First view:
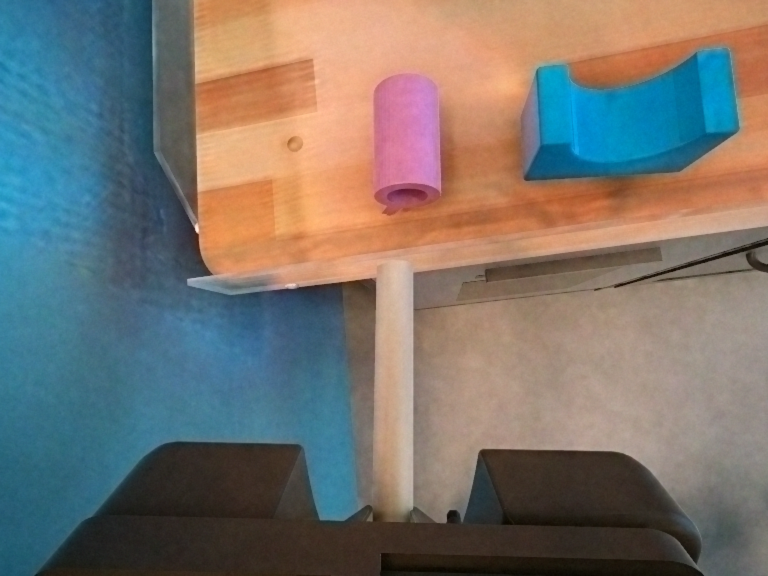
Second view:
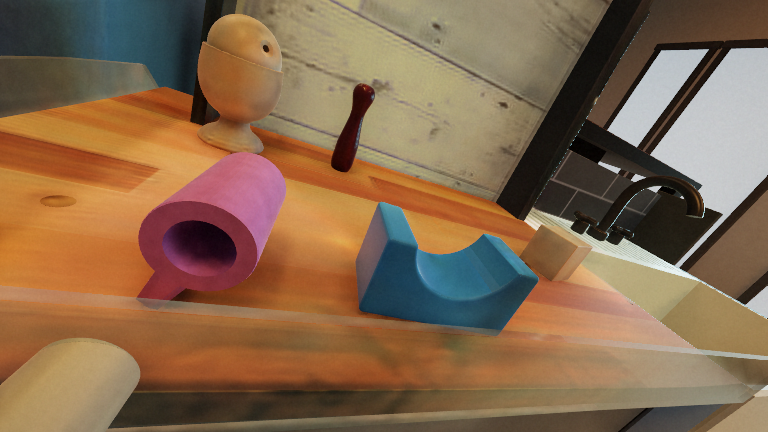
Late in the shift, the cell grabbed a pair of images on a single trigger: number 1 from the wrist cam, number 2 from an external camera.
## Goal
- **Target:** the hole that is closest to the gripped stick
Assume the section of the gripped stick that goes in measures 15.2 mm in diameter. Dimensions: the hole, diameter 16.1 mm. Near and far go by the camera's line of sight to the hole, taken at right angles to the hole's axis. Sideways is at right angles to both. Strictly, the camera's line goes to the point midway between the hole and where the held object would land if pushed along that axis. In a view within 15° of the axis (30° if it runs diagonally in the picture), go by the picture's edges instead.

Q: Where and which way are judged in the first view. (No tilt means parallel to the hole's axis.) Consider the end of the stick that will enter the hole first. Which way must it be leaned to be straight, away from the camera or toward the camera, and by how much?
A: Toward the camera, 3°

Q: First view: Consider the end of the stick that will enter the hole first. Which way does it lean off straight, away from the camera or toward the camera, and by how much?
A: Away from the camera, 3°

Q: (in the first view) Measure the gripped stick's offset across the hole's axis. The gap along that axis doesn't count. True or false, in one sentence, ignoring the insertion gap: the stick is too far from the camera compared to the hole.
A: True, it is too far from the camera.

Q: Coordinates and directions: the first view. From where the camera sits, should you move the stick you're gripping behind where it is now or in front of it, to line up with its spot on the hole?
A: In front

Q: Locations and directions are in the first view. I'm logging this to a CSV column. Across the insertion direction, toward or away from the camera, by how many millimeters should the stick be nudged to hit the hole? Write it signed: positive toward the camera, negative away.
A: 11

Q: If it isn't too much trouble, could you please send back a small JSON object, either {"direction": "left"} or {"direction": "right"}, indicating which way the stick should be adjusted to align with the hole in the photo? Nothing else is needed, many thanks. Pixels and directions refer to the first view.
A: {"direction": "right"}

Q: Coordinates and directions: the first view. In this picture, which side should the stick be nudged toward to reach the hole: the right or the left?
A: It should be nudged toward the right.
